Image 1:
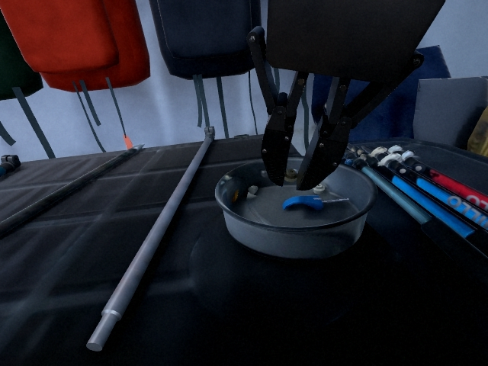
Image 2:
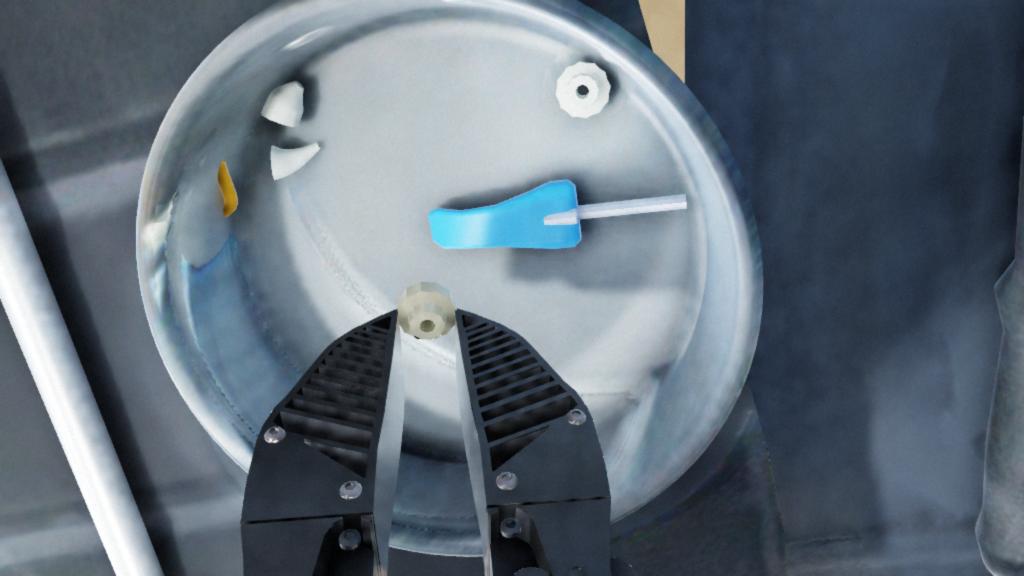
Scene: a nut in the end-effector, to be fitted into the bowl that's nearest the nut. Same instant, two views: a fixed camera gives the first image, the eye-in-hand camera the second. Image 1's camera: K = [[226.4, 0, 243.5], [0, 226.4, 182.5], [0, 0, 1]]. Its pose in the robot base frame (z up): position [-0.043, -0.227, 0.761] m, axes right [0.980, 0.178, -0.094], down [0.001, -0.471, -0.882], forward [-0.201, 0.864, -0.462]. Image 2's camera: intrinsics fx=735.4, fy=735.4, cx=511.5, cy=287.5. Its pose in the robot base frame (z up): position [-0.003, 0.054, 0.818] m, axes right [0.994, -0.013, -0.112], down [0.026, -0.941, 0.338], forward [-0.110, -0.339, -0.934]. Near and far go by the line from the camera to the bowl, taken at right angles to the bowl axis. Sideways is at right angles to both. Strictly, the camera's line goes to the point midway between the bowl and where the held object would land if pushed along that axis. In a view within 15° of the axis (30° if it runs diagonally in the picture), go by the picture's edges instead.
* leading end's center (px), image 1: (289, 177)
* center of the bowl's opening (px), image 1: (290, 182)
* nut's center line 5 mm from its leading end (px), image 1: (290, 174)
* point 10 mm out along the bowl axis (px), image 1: (290, 173)
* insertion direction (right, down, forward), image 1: [0.09, 0.88, 0.46]
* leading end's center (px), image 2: (426, 304)
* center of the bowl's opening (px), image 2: (435, 300)
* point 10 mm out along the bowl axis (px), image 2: (426, 315)
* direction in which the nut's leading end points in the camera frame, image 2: [-0.11, -0.56, 0.82]
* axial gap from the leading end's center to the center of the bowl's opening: 5 mm
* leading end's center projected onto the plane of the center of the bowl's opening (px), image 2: (431, 296)
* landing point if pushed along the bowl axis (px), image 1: (289, 182)
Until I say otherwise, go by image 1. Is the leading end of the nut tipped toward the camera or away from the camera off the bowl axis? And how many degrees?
away, 15°
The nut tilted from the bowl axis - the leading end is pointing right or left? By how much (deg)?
left, 12°
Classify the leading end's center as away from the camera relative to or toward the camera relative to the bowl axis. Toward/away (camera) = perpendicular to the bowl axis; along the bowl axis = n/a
away
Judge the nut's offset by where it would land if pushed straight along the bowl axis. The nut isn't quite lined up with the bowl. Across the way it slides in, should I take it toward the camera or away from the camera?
toward
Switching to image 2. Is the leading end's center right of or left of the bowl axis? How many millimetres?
left, 1 mm
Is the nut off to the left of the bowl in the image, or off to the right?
It's off to the left.
